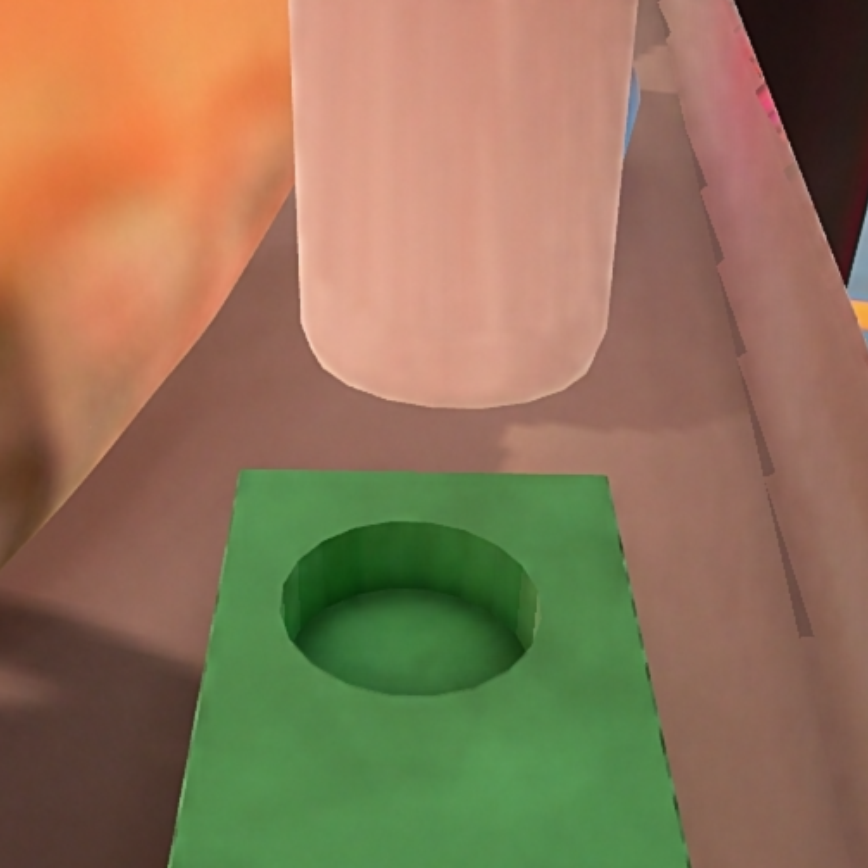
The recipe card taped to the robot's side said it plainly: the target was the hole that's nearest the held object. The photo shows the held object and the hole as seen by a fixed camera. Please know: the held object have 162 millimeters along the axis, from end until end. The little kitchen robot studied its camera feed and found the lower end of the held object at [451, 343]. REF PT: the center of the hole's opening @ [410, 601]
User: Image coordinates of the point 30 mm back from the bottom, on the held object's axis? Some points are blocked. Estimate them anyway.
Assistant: [459, 63]

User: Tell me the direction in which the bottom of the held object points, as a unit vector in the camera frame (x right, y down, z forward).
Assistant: [0.01, 0.84, 0.54]

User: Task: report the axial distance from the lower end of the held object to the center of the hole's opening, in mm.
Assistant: 45.6 mm

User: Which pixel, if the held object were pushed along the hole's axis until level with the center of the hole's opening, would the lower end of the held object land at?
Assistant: [437, 651]

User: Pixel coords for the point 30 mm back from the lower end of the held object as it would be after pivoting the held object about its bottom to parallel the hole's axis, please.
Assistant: [464, 70]

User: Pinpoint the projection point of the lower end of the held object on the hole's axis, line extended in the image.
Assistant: [419, 301]

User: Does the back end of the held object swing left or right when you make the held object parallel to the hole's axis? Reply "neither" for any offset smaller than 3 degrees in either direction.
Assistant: neither

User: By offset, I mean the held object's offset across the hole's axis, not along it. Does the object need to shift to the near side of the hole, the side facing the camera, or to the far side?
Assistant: far

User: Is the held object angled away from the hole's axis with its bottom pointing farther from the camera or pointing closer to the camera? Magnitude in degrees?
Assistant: Closer, 4 degrees

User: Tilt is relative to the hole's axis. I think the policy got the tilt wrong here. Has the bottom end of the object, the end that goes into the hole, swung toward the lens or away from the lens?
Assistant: toward
